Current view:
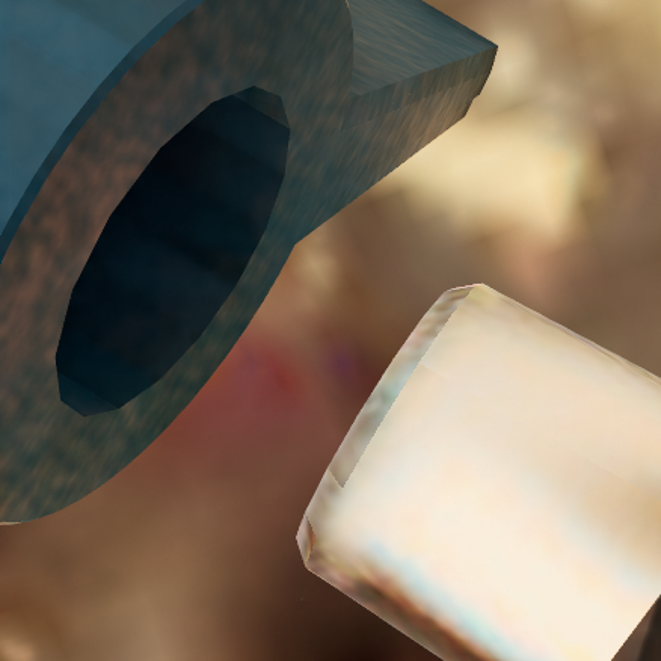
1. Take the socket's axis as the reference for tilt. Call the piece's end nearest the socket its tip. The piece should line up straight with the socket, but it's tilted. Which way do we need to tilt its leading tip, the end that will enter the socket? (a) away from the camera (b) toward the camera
a
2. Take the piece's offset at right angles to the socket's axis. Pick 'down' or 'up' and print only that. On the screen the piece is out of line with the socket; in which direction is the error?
down
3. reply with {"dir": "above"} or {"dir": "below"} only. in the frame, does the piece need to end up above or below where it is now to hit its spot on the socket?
{"dir": "above"}
